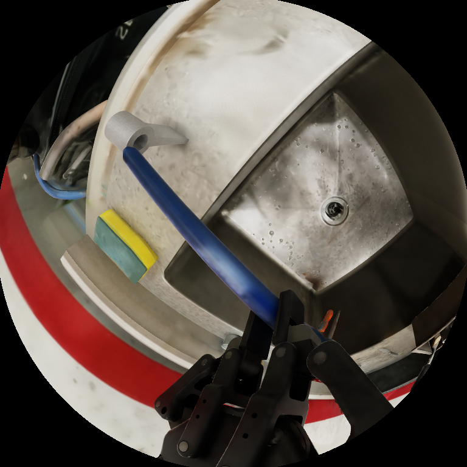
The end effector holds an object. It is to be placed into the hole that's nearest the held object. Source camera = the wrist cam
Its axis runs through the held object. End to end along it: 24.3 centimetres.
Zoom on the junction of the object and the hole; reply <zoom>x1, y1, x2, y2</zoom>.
<zoom>60, 100, 180, 220</zoom>
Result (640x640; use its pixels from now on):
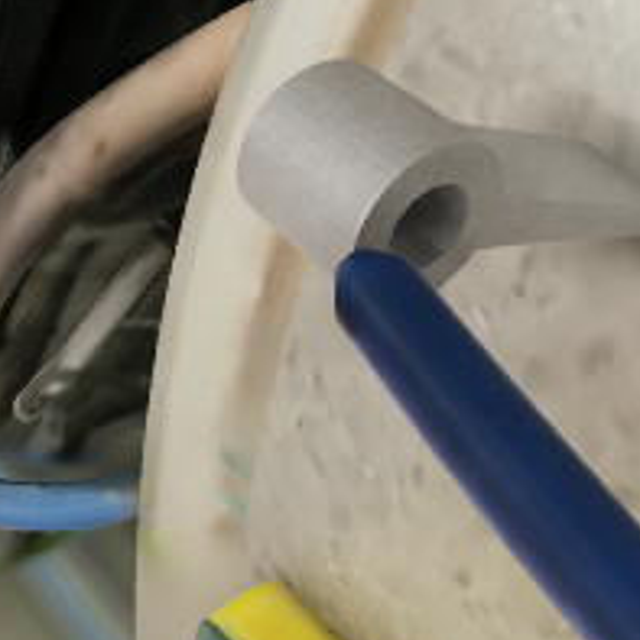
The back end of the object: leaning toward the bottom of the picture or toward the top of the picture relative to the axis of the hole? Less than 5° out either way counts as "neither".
down
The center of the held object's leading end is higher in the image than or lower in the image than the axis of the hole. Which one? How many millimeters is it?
8 mm lower
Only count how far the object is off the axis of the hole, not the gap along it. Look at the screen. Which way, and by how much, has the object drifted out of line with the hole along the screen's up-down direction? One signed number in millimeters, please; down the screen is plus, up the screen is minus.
+8 mm
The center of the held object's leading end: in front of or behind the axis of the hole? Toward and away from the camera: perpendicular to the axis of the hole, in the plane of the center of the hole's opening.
in front
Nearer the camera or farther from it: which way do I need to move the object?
Farther from it.
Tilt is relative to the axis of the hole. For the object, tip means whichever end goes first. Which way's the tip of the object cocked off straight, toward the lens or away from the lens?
Toward
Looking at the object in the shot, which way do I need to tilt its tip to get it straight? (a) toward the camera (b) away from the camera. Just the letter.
b
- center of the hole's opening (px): (429, 228)
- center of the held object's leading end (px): (354, 266)
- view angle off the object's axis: 54.2°
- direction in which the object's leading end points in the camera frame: [-0.65, -0.74, -0.19]
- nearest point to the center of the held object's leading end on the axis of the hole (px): (441, 237)
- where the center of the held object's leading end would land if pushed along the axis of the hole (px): (342, 256)
